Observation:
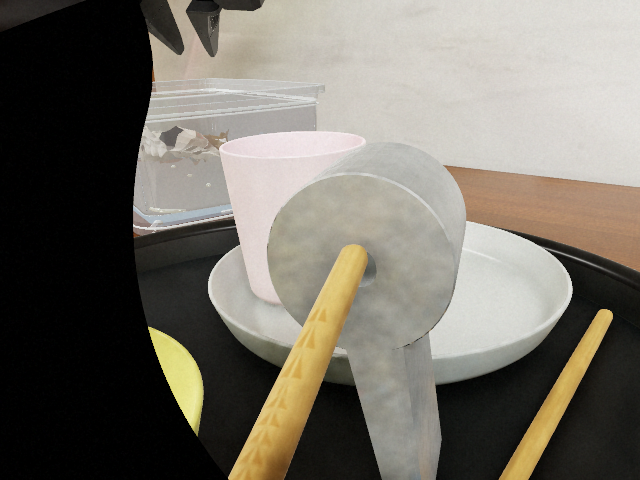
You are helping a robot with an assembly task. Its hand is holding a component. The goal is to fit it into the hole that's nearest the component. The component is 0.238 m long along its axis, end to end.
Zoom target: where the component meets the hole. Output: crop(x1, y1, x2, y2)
crop(300, 190, 420, 310)
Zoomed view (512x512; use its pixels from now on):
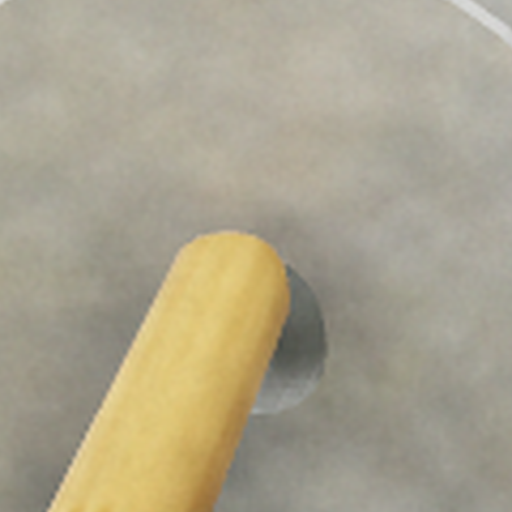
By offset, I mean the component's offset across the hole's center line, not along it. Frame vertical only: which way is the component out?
Toward the top
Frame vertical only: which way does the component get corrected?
Toward the bottom
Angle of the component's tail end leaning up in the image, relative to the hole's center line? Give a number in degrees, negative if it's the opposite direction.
-10
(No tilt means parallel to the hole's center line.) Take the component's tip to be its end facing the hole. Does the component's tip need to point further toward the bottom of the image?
Yes
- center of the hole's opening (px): x=240, y=334
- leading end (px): x=236, y=275
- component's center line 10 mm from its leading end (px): x=194, y=370
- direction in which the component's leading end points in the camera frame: [0.28, -0.50, 0.82]
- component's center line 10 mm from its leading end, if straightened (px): x=192, y=341
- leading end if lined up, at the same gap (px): x=238, y=337
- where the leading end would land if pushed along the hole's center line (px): x=238, y=271
